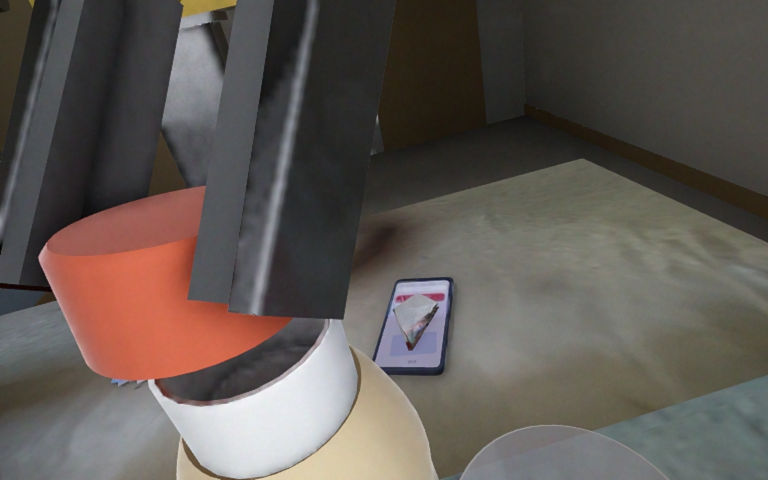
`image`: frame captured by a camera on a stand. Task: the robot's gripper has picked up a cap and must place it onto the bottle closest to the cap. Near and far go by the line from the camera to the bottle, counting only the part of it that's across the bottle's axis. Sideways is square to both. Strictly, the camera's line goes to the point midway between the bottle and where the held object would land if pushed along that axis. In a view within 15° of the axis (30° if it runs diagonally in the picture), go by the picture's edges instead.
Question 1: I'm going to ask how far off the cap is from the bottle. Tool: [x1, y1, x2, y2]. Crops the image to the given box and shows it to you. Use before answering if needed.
[0, 30, 440, 470]
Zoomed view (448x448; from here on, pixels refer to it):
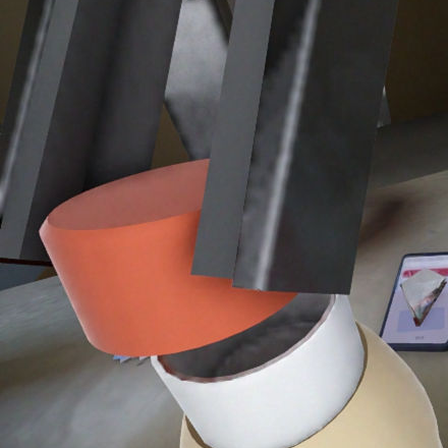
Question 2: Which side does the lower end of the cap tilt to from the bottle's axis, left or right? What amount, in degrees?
Left, 7.8°
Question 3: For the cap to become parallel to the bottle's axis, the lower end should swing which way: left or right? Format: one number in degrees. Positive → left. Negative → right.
-7.8
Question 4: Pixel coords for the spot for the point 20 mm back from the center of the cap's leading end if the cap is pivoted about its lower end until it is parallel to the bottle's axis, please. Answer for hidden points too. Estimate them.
(159, 192)
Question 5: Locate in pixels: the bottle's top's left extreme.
(149, 358)
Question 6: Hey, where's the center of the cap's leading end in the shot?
(207, 285)
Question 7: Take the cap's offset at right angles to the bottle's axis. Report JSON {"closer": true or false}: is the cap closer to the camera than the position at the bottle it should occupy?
{"closer": false}
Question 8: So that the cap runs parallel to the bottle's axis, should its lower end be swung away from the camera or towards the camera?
Away
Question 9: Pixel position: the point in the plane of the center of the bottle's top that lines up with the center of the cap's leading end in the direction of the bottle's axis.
(217, 304)
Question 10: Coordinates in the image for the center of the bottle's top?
(249, 307)
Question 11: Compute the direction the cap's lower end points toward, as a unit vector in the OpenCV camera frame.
[0.13, 0.92, 0.37]
